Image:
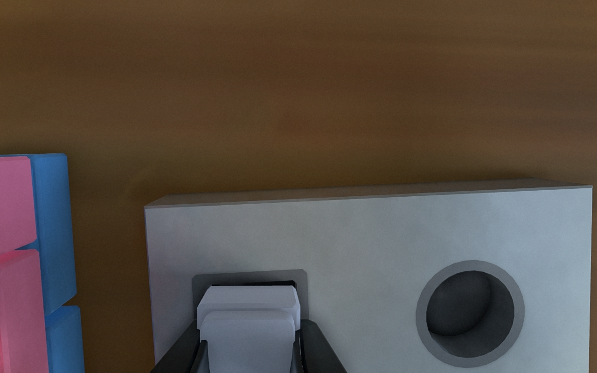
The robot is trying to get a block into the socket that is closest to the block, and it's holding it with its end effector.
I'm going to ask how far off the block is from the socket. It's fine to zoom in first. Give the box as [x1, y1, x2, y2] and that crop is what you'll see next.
[170, 163, 380, 373]
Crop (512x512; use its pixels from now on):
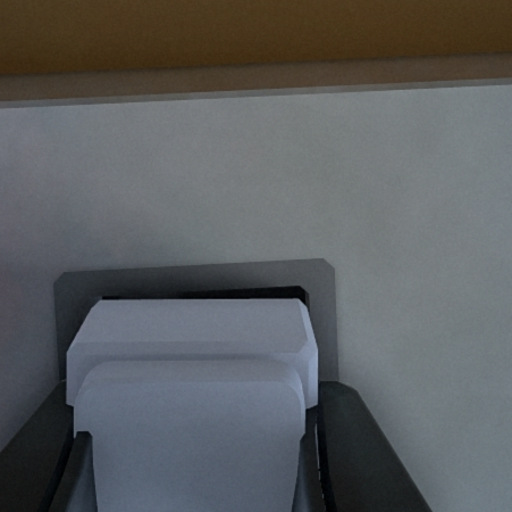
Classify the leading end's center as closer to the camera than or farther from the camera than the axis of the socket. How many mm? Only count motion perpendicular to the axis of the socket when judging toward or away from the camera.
Closer, 0.3 mm
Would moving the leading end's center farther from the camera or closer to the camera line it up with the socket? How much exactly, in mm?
Farther, 0.3 mm
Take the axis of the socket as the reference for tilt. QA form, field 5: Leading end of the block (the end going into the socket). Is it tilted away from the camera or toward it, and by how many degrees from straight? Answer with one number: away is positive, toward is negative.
5°
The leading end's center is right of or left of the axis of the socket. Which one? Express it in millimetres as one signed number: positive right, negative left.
-0.2
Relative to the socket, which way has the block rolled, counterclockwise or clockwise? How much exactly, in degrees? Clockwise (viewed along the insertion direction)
Clockwise, 3 degrees
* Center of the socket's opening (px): (201, 400)
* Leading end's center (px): (198, 405)
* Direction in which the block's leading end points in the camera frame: [-0.07, -0.01, 1.00]
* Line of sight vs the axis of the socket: 22 degrees
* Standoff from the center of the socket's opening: 1.8 mm
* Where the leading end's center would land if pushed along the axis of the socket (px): (199, 397)
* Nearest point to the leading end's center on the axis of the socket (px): (200, 408)
